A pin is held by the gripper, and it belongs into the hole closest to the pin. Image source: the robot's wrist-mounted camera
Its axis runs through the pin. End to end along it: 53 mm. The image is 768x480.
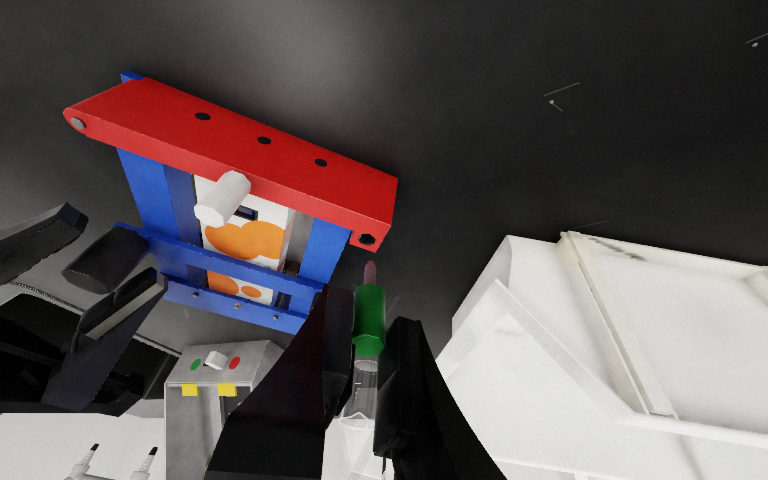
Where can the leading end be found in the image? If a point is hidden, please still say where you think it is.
[370, 262]

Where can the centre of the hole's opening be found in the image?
[366, 239]

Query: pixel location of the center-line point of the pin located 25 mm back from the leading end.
[369, 295]

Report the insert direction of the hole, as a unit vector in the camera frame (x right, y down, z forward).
[0.12, -0.72, 0.69]

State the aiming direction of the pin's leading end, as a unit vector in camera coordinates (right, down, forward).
[0.00, -0.56, 0.83]

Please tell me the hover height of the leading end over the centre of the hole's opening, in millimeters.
8.4

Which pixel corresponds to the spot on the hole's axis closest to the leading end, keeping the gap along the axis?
[364, 251]

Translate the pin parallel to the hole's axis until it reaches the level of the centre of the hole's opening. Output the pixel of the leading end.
[373, 250]

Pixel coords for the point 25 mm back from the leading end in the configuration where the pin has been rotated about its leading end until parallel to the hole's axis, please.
[363, 302]

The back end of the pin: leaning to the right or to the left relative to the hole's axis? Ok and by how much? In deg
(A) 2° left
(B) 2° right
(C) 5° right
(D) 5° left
C

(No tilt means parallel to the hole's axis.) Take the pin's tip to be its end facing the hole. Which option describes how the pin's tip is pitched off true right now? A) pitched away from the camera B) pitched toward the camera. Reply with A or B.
A

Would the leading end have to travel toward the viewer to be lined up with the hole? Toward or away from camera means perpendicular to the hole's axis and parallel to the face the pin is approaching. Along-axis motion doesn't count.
Yes

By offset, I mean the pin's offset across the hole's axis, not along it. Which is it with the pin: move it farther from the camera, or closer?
Move it closer to the camera, 7.7 mm.
